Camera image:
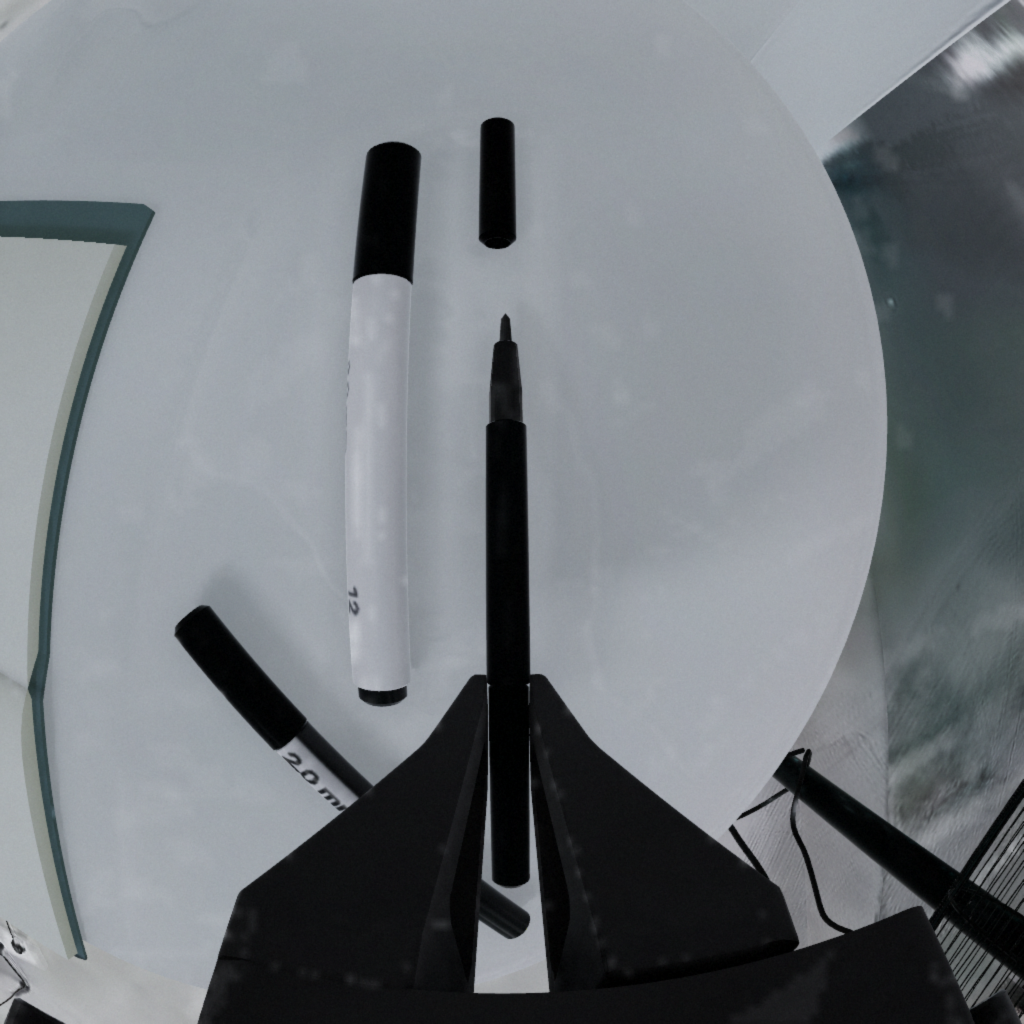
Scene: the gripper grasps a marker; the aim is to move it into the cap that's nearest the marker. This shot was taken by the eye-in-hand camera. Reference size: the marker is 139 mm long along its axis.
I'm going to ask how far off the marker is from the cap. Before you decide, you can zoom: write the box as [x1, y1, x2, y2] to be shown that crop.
[380, 190, 620, 430]
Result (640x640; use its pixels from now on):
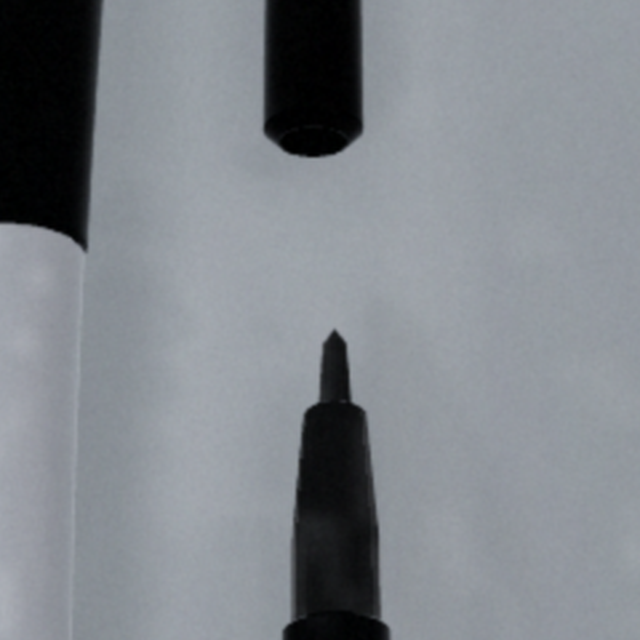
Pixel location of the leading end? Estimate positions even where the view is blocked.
(334, 328)
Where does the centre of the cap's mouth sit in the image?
(313, 142)
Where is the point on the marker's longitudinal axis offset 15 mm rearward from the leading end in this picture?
(335, 463)
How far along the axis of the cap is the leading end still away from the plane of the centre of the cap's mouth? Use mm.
20.8 mm
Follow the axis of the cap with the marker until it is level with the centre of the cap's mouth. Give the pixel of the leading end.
(333, 139)
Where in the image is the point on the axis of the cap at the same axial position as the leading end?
(313, 330)
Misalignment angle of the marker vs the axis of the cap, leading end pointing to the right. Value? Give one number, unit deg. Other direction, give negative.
0
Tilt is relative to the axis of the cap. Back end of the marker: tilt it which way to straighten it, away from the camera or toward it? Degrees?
Away from the camera, 14°
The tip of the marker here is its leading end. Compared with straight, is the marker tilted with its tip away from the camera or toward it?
It's tilted with its tip away from the camera.
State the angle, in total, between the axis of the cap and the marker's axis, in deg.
14
